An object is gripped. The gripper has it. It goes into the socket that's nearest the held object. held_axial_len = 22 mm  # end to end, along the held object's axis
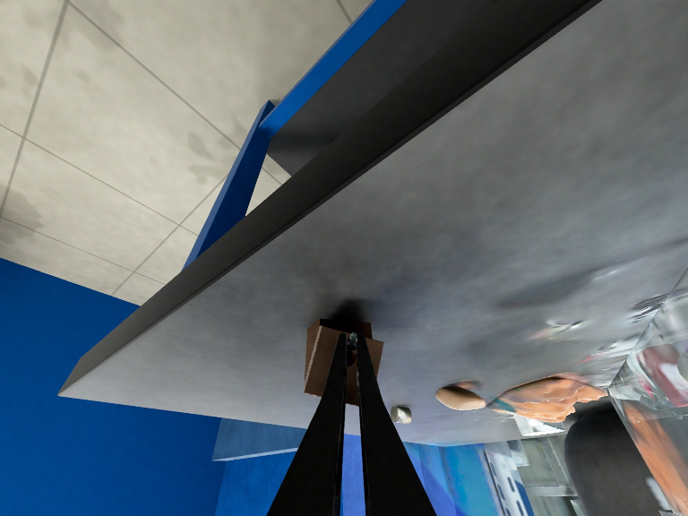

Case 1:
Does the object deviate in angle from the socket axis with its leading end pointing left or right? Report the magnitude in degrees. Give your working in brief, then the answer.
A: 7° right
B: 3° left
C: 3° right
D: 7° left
Leading end at (351, 344)
20 mm back along its center line: (353, 336)
If it were straight, that would be at (359, 347)
The difference has a component of 5.4 px left
At about 2.21 px/mm, that's 5.4 / 2.21 = 2.4 mm
Its tail end leans asin(2.4 / 20) = 7° that way, so its leading end points right
Answer: A

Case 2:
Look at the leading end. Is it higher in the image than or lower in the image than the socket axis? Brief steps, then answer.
Leading end at (351, 344), socket at (346, 355)
Gap along the axis ≈ 6.6 mm
Pushed straight in, it lands at (349, 343)
Its miss has a component of 12.2 px toward the top of the picture
Scale that way ≈ 1.97 px/mm
Offset = 12.2 / 1.97 = 6.2 mm
Answer: higher

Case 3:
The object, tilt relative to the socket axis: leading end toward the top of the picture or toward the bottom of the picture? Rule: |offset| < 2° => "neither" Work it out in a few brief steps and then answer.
Leading end at (351, 344)
20 mm back along its center line: (353, 336)
If it were straight, that would be at (359, 347)
The difference has a component of 10.3 px toward the top of the picture
At about 2.37 px/mm, that's 10.3 / 2.37 = 4.3 mm
Its tail end leans asin(4.3 / 20) = 12° that way, so its leading end points toward the bottom of the picture
Answer: down

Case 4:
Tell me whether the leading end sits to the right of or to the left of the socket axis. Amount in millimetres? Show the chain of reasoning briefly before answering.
Leading end at (351, 344), socket at (346, 355)
Gap along the axis ≈ 6.6 mm
Pushed straight in, it lands at (349, 343)
Its miss has a component of 3.4 px right
Scale that way ≈ 1.84 px/mm
Offset = 3.4 / 1.84 = 1.8 mm
Answer: right, 1.8 mm

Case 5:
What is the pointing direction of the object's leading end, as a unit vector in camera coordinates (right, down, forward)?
[-0.02, 0.47, 0.88]
